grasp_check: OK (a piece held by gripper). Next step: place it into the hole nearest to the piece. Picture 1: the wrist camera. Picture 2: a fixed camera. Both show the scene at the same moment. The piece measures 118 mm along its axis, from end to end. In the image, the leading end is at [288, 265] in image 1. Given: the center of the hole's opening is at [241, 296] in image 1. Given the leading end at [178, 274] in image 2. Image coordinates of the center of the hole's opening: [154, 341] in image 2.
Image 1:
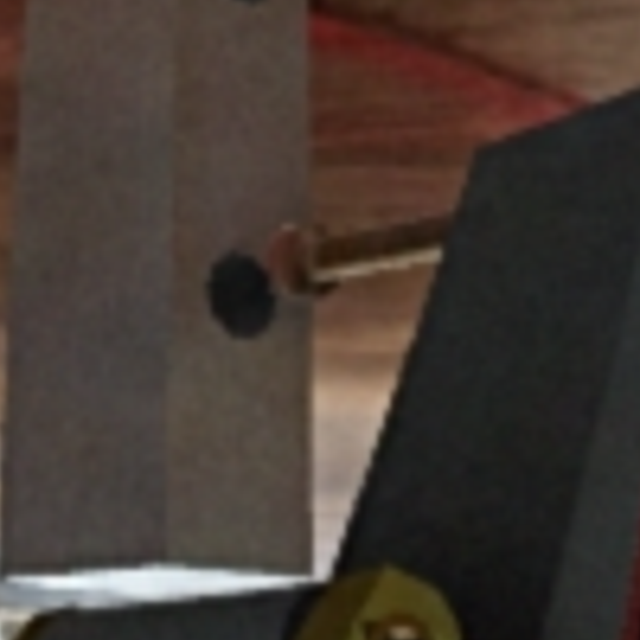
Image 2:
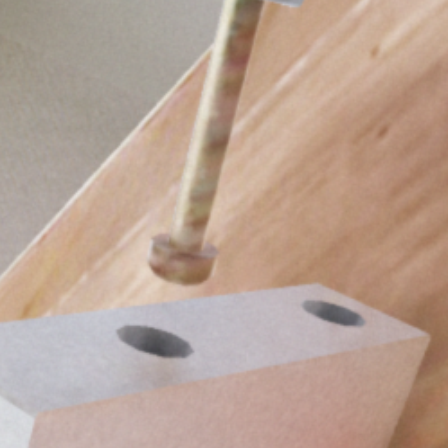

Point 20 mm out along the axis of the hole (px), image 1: [363, 260]
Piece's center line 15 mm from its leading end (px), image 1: [384, 246]
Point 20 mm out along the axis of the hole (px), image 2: [197, 192]
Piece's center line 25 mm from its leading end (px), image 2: [225, 78]
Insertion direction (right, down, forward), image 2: [-0.20, 0.88, 0.43]
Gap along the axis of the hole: 8.8 mm
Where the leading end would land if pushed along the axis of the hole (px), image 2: [159, 337]
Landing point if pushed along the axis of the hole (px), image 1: [237, 280]
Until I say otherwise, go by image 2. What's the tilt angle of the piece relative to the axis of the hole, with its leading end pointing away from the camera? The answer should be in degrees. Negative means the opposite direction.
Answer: +4
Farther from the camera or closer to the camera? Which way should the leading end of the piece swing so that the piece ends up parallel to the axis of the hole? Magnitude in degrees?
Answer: Closer, 4°
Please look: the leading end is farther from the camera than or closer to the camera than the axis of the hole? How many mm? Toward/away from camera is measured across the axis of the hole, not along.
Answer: Farther, 1.8 mm
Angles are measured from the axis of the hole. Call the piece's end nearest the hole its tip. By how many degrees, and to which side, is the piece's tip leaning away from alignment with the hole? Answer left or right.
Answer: 2 degrees, right
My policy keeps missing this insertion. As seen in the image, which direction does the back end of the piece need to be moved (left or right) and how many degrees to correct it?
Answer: Right, 2 degrees
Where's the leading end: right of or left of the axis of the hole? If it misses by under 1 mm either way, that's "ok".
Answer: ok
